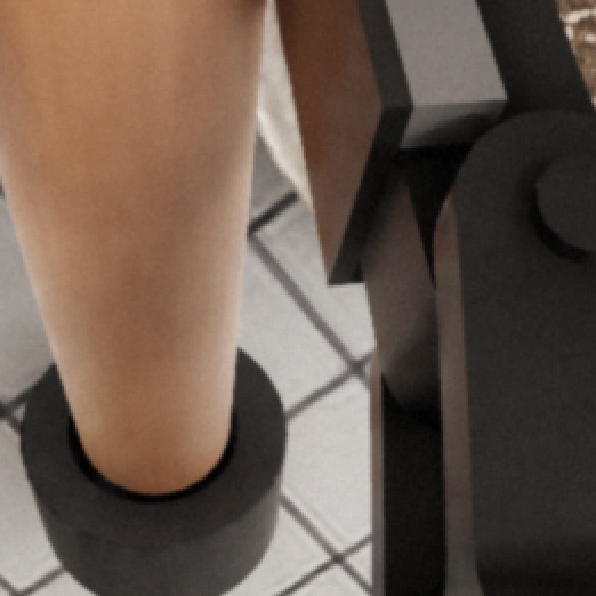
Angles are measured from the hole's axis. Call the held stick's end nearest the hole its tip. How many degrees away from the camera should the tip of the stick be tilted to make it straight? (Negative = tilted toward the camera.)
-11.7°
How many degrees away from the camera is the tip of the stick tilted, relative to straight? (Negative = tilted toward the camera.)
11.7°
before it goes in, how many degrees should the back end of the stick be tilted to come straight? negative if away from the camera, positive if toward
-11.7°
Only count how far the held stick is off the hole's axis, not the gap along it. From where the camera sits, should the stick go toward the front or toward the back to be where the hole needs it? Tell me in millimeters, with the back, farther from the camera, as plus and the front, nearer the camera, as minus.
+2.2 mm
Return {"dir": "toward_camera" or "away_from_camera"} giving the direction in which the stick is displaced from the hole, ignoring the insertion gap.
{"dir": "toward_camera"}
